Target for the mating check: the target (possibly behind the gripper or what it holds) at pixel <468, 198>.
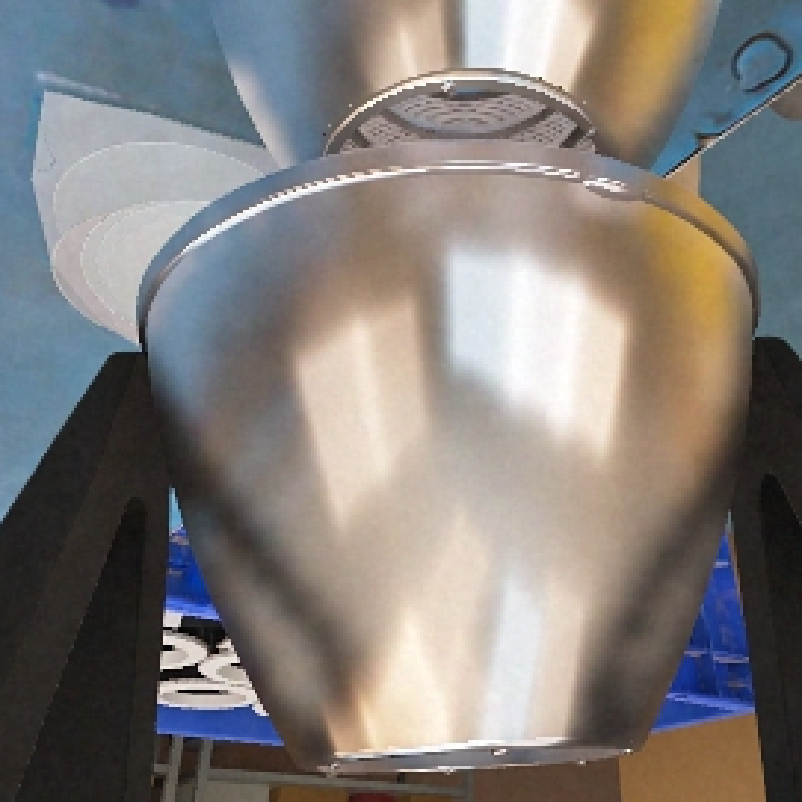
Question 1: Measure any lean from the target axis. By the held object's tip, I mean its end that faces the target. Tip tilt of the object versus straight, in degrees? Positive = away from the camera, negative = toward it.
-4.6°
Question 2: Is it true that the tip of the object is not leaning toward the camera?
No
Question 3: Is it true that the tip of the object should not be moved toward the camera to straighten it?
Yes
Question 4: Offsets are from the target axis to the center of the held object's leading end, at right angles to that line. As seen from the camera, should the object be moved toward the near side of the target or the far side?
near
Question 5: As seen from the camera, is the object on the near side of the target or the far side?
far
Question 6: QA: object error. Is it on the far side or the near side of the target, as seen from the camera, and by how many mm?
Far side, 20.1 mm
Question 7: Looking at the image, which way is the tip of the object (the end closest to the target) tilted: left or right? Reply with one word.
left
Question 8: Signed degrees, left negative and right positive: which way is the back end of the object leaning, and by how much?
+2.1°
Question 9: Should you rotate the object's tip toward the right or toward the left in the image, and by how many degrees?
Toward the right, 2.1°
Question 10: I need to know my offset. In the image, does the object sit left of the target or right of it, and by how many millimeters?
Left of it, 1.9 mm
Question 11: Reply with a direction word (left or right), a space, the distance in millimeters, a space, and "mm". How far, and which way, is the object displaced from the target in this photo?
left 1.9 mm
